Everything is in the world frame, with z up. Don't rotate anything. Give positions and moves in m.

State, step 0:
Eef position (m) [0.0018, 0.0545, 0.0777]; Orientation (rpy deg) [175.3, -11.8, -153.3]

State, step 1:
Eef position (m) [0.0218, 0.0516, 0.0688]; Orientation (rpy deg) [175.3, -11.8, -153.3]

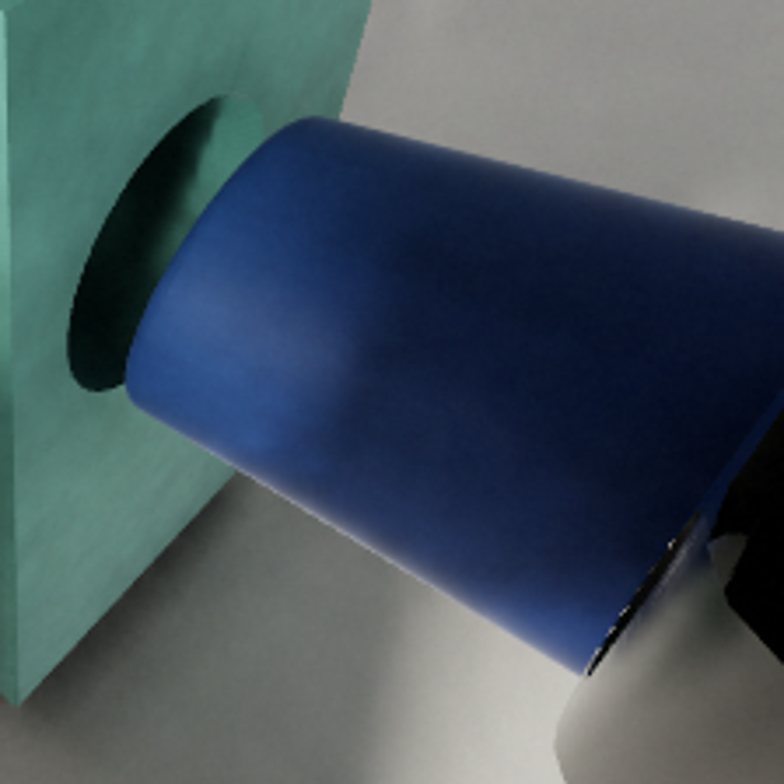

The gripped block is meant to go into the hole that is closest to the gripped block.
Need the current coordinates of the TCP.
[0.0218, 0.0516, 0.0688]
